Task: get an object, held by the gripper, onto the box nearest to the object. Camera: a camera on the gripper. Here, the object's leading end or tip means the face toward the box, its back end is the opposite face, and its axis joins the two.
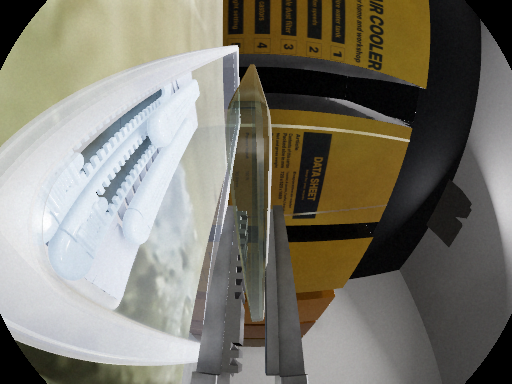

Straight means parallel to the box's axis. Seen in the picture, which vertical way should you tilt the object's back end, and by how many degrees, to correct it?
Down, 2°
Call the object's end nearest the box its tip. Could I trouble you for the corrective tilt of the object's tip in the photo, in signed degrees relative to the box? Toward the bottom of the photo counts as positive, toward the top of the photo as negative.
-2°
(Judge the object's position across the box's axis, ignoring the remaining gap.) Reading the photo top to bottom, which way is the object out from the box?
Toward the bottom
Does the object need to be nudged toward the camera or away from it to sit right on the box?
Toward it
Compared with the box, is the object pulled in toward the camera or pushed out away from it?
Pushed out
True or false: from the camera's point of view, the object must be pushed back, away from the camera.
False
